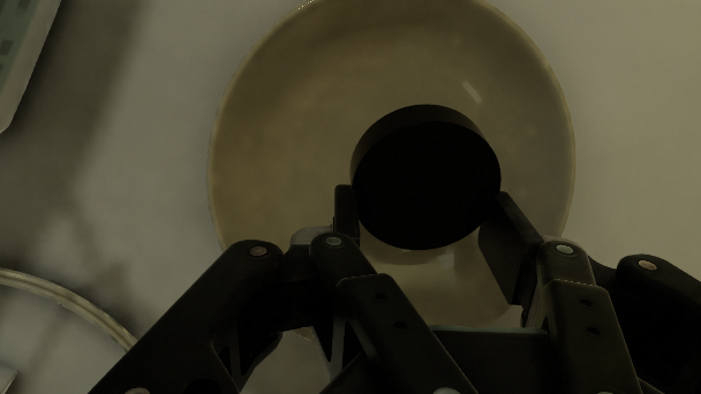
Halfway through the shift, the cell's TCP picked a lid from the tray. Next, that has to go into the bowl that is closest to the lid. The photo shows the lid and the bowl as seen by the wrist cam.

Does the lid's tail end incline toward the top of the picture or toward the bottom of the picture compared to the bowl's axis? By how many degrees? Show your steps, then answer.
Leading end at (419, 170)
10 mm back along its center line: (423, 184)
If it were straight, that would be at (425, 174)
The difference has a component of 10.1 px toward the bottom of the picture
At about 2.96 px/mm, that's 10.1 / 2.96 = 3.4 mm
Its tail end leans asin(3.4 / 10) = 20° that way, so its leading end points toward the top of the picture
Answer: down, 20 degrees
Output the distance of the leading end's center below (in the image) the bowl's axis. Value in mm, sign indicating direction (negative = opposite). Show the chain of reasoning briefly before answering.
Leading end at (419, 170), bowl at (395, 182)
Gap along the axis ≈ 8.8 mm
Pushed straight in, it lands at (414, 166)
Its miss has a component of 16.2 px toward the top of the picture
Scale that way ≈ 2.67 px/mm
Offset = 16.2 / 2.67 = 6.1 mm
Answer: -6.1
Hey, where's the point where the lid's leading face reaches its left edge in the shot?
(349, 170)
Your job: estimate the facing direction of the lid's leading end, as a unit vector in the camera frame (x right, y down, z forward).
[-0.04, -0.54, 0.84]
